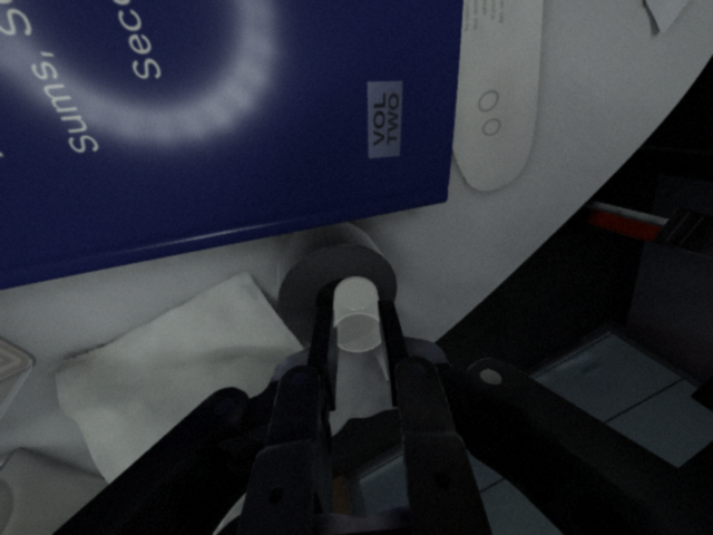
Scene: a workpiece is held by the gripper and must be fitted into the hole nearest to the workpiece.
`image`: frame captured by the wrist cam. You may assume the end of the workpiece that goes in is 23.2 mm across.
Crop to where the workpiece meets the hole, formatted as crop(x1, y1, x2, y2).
crop(290, 230, 410, 350)
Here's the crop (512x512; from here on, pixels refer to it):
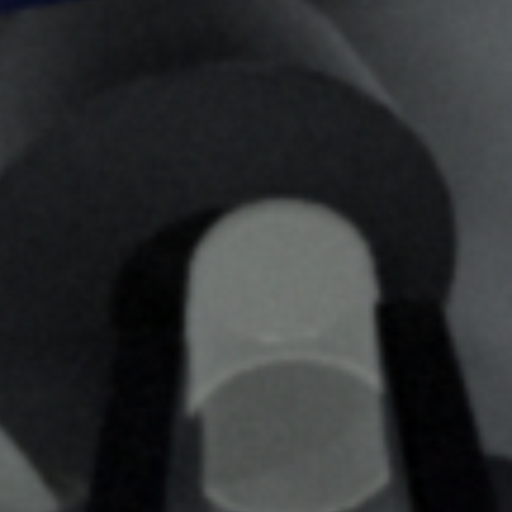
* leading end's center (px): x=281, y=272
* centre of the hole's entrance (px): x=217, y=300
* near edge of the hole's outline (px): x=182, y=217
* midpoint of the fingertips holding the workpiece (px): x=291, y=398
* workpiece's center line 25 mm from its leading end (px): x=290, y=414
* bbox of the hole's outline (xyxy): [109, 208, 320, 384]
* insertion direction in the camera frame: [-0.25, -0.48, 0.84]
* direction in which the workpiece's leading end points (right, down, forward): [-0.04, -0.51, 0.86]
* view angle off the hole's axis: 38°
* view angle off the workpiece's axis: 36°
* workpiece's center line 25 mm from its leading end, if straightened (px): x=341, y=405
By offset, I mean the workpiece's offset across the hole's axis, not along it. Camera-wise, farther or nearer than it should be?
Nearer
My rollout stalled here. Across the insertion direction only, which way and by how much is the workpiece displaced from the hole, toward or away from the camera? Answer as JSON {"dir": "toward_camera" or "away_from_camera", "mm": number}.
{"dir": "toward_camera", "mm": 4}
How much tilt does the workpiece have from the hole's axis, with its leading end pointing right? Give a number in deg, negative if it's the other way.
12
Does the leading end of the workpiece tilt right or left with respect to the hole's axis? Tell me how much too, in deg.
right, 12°
